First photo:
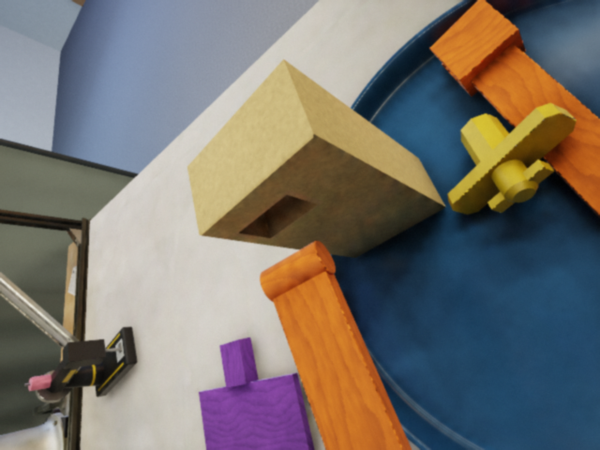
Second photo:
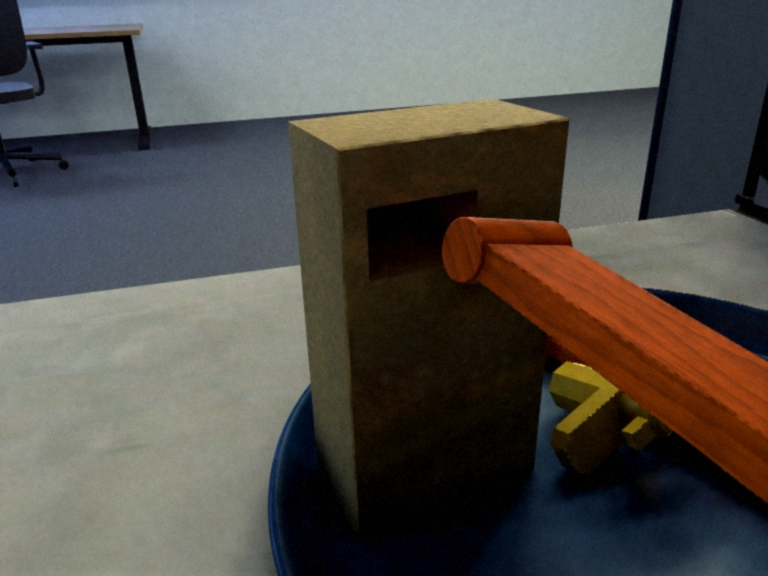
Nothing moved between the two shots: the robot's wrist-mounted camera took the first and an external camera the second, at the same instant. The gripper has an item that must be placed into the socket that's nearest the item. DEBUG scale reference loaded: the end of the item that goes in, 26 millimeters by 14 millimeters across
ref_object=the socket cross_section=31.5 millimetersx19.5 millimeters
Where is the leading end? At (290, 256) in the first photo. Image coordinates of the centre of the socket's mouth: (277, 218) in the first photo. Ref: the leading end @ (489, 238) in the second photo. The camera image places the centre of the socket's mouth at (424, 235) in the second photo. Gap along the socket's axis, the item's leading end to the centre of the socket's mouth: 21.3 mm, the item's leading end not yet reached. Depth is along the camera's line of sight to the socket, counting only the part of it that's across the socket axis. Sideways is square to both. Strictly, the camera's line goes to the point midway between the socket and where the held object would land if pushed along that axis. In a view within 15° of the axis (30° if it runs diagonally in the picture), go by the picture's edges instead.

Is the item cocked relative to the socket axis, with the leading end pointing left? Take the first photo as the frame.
yes
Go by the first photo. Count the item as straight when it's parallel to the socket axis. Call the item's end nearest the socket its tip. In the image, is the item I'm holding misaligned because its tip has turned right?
No
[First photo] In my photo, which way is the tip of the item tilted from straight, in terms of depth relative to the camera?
Toward the camera
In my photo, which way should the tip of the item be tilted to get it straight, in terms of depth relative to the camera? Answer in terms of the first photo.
Away from the camera
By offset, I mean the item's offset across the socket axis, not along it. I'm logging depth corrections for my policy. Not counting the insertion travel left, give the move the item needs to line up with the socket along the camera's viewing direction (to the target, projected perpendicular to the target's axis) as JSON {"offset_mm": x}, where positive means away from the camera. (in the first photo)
{"offset_mm": 8}
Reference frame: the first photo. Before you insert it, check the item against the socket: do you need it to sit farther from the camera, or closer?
Farther
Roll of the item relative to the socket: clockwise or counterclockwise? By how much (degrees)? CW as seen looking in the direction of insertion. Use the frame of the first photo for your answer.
13° clockwise
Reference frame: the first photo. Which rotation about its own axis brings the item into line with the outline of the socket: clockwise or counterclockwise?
counterclockwise
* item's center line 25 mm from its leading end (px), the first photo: (315, 317)
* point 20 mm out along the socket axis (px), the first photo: (290, 260)
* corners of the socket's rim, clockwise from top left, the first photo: (238, 233), (286, 194), (317, 204), (270, 238)
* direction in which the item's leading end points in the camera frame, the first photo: [-0.36, -0.85, 0.38]
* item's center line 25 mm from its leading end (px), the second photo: (562, 287)
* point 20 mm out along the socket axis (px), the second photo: (465, 262)
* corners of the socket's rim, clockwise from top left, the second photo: (366, 208), (477, 189), (474, 258), (369, 282)
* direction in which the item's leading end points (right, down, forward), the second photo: [-0.46, -0.45, 0.76]
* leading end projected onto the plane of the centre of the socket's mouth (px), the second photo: (442, 212)
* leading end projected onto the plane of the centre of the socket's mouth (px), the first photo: (277, 210)
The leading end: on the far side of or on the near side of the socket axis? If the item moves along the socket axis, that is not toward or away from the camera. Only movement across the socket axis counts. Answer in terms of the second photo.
far side
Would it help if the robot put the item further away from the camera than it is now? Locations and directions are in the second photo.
No
